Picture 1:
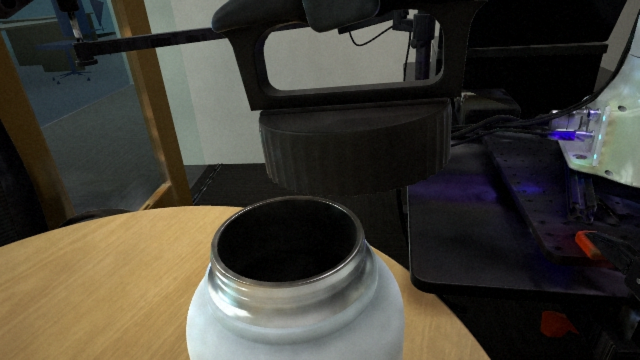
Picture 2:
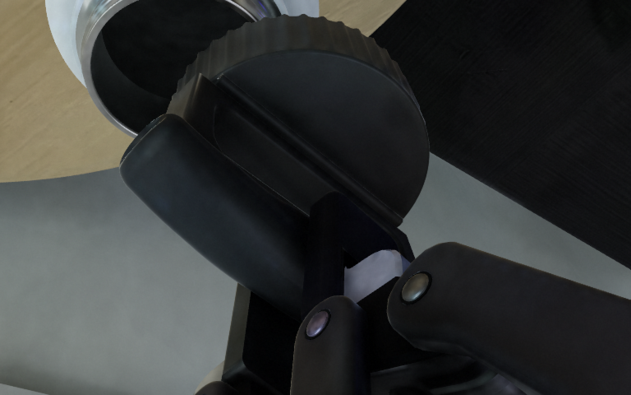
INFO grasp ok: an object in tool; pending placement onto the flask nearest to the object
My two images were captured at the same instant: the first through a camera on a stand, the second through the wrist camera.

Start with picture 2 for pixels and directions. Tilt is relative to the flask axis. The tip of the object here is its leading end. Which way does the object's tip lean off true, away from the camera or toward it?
Away

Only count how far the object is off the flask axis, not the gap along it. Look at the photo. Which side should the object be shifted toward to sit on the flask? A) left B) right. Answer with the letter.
A

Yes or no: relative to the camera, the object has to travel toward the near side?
Yes

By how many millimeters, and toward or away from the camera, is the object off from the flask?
2.8 mm away from the camera.

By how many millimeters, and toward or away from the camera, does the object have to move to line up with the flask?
2.8 mm toward the camera.
